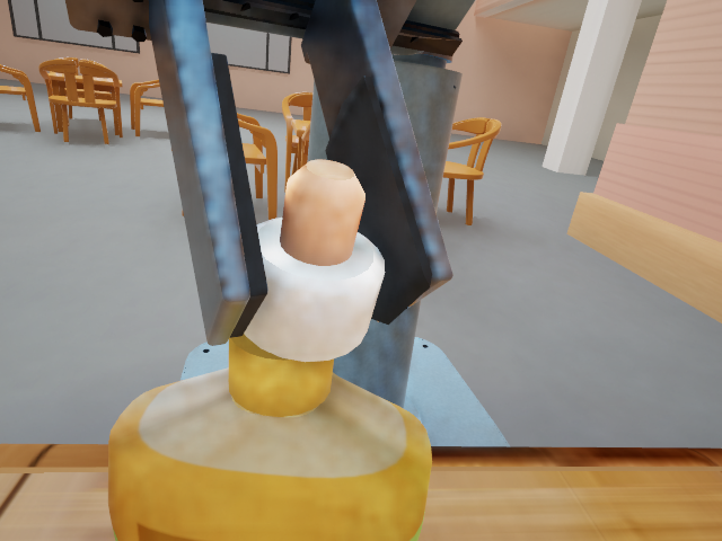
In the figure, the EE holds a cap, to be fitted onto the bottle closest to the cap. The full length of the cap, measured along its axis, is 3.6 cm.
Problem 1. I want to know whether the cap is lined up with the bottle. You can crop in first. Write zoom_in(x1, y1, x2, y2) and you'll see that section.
zoom_in(180, 110, 480, 410)
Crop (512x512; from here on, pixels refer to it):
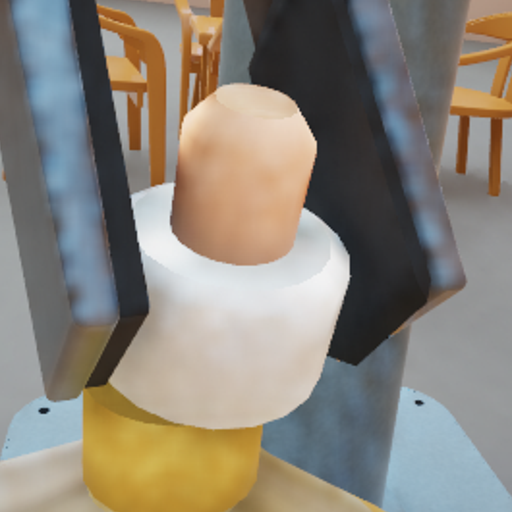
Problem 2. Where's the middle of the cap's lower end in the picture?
[211, 345]
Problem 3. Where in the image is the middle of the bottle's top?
[177, 372]
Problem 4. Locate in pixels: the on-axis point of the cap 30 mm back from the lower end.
[247, 150]
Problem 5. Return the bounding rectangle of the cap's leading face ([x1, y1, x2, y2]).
[94, 278, 320, 429]
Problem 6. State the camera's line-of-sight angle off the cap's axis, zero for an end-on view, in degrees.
50°
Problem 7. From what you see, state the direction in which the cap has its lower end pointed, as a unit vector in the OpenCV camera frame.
[-0.21, 0.81, 0.55]
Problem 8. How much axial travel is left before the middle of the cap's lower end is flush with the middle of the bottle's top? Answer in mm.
3.8 mm
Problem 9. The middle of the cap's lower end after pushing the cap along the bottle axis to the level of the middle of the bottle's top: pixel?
[209, 368]
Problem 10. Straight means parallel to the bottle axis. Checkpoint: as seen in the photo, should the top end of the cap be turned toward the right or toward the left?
left
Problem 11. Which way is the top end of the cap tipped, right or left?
It's tipped right.
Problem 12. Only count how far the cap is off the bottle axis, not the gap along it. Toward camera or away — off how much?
1.6 mm away from the camera.
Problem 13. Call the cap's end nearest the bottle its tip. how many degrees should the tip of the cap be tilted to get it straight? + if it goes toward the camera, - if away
+12°
